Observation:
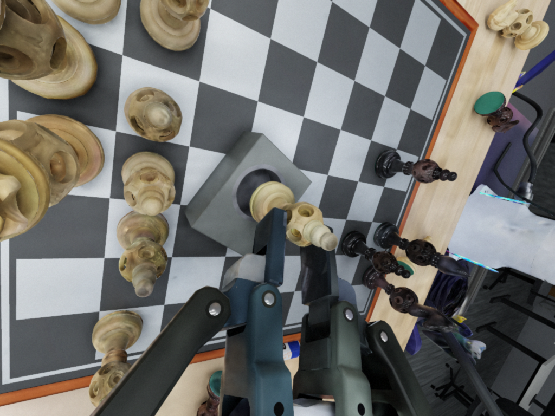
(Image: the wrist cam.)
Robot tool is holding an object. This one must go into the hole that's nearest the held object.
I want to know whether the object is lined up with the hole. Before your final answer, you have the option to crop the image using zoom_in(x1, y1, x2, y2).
zoom_in(190, 110, 390, 310)
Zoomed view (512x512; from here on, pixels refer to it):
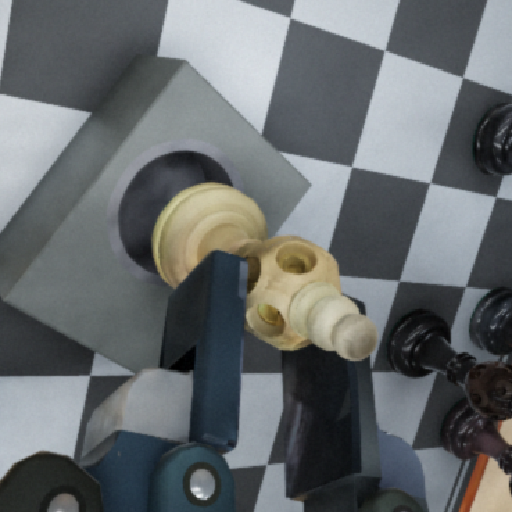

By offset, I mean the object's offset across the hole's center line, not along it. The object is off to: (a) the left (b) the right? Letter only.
b

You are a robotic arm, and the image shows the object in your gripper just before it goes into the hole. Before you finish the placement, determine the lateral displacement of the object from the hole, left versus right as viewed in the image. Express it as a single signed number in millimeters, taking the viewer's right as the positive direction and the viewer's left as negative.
+5.3 mm

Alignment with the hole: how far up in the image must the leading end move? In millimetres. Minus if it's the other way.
+6.1

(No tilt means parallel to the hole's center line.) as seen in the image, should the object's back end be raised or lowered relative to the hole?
it should be lowered.

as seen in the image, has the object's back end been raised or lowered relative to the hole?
it's been raised.

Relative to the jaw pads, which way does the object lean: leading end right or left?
Left
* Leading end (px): (203, 237)
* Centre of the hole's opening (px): (179, 214)
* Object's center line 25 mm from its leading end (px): (248, 266)
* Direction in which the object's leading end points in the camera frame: [-0.42, -0.27, 0.87]
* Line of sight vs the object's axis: 28°
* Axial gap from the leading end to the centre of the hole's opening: 2.4 mm
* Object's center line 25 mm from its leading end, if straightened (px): (253, 270)
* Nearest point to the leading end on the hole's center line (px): (183, 217)
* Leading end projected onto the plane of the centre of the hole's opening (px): (199, 235)
